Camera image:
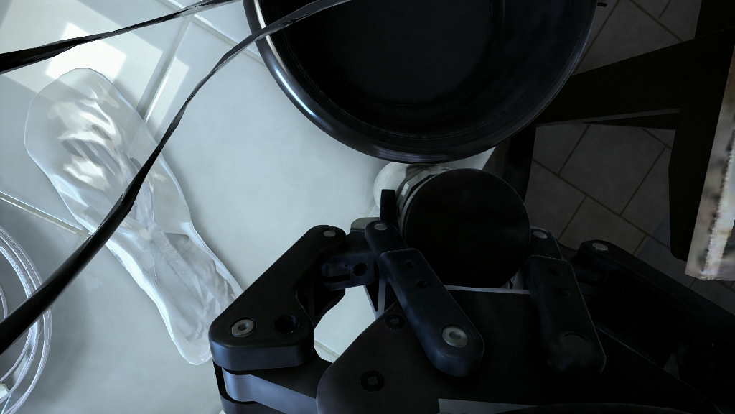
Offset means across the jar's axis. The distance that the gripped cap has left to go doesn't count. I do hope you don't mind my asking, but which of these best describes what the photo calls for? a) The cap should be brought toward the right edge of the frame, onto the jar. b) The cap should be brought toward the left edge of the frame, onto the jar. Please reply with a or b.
a
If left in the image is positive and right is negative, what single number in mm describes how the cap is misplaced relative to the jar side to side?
+1.3 mm
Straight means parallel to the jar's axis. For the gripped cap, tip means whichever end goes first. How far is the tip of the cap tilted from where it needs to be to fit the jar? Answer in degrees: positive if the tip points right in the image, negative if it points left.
+5.1°
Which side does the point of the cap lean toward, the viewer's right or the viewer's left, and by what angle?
The viewer's right, 5.1°
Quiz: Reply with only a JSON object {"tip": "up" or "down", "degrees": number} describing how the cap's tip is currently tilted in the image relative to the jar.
{"tip": "down", "degrees": 9.9}
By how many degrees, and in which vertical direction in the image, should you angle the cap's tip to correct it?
9.9° up
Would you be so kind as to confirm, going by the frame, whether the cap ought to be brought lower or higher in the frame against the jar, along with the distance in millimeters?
Higher, 1.9 mm
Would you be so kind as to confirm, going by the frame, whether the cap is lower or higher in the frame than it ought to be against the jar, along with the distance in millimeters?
Lower, 1.9 mm
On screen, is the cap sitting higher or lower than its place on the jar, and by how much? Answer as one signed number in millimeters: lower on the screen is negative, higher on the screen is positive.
-1.9 mm
